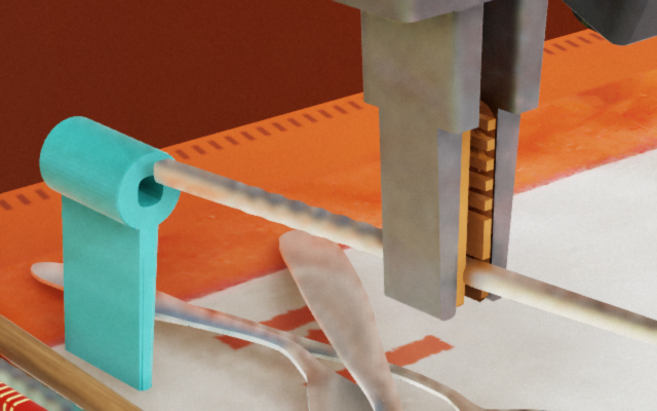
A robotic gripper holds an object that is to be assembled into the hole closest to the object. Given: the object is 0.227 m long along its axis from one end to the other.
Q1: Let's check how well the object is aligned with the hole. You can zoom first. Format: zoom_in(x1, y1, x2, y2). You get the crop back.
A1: zoom_in(100, 90, 250, 240)
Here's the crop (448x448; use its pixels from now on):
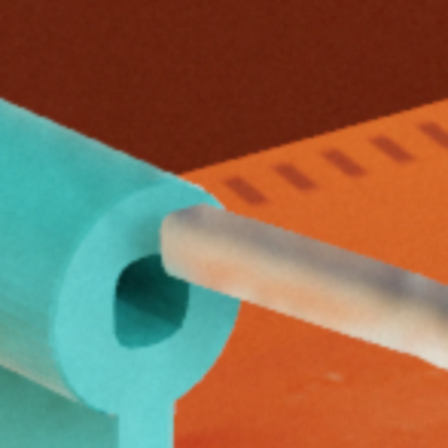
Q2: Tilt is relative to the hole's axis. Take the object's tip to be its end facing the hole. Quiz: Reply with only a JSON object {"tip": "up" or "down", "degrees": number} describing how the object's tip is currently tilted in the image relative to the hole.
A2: {"tip": "down", "degrees": 3.8}
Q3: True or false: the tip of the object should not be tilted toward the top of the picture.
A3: False
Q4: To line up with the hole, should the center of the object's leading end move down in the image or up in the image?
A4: down
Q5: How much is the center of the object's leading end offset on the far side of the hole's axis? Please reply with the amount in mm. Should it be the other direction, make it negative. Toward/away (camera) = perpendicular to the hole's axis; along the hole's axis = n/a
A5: -5
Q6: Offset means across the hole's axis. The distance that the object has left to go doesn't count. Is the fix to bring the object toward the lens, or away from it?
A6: Away from the lens, 5 mm.
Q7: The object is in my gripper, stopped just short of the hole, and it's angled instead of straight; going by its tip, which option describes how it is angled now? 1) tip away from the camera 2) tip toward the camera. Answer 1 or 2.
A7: 1
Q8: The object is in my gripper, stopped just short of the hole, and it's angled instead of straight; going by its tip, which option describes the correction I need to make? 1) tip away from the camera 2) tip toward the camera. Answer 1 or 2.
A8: 2
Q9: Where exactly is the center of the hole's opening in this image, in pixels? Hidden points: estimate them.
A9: [150, 300]
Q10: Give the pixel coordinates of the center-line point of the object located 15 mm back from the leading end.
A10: [312, 280]
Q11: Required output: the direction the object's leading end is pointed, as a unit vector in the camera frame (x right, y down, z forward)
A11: [-0.68, -0.22, 0.70]
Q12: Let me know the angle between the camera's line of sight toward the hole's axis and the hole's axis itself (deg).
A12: 43.6
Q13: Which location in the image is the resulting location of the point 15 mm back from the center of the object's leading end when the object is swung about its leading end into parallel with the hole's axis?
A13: [314, 296]
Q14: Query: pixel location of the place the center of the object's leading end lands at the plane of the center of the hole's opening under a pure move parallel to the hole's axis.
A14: [137, 217]
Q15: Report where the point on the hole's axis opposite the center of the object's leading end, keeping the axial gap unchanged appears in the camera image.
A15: [196, 321]
